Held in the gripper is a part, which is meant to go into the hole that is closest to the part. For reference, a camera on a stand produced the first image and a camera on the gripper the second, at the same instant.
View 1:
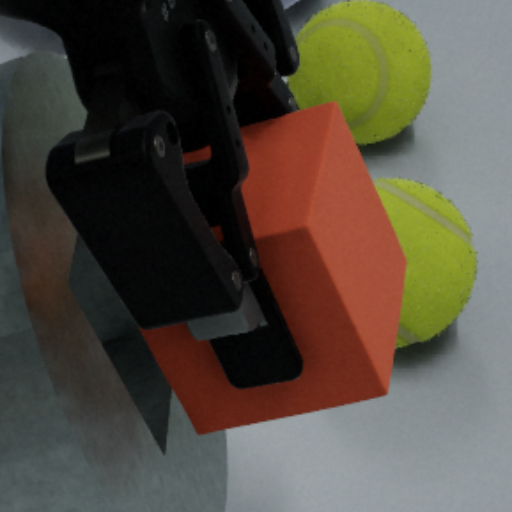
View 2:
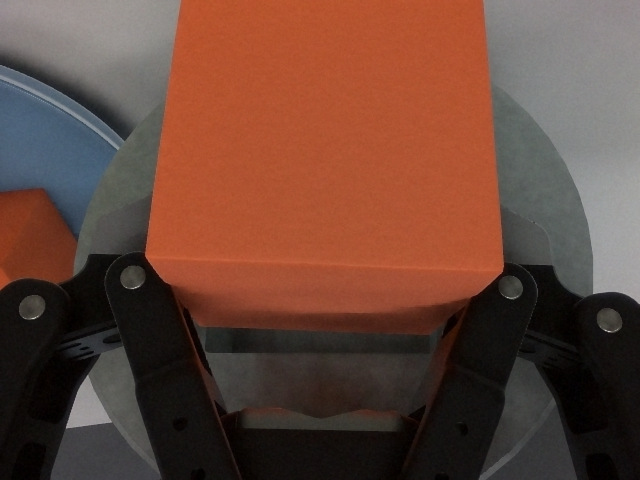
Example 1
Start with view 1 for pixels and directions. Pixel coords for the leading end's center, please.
[175, 290]

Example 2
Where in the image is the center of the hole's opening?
[128, 302]

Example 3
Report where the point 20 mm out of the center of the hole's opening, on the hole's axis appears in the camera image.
[190, 283]

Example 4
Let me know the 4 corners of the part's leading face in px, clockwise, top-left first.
[154, 150], [233, 303], [197, 437], [107, 275]

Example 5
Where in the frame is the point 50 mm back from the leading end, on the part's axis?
[332, 253]

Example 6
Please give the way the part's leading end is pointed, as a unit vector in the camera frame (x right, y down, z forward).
[-0.91, 0.23, 0.36]

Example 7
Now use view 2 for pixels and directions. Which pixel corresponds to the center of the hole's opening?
[321, 244]

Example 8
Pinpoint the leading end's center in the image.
[319, 224]

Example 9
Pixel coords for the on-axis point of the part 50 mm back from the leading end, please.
[327, 132]

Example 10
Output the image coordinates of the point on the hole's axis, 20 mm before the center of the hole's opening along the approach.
[313, 218]

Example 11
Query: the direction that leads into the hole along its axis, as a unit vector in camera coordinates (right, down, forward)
[0.11, 0.36, 0.93]

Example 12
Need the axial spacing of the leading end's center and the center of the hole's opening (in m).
0.0153 m

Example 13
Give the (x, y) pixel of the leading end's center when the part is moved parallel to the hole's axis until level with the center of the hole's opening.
[325, 243]

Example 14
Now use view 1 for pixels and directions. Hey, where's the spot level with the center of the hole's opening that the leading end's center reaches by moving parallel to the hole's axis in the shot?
[128, 305]

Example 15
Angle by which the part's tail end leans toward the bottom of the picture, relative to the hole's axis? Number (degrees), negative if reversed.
4

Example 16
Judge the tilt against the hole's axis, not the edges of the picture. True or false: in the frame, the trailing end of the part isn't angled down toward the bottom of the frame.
False

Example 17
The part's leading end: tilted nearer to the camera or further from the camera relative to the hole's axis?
further

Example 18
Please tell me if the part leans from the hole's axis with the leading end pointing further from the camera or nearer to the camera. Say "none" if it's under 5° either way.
further

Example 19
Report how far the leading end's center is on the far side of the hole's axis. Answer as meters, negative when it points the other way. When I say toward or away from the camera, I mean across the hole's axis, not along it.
-0.0009

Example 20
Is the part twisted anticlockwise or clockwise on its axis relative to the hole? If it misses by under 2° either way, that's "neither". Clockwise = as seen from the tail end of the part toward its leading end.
neither
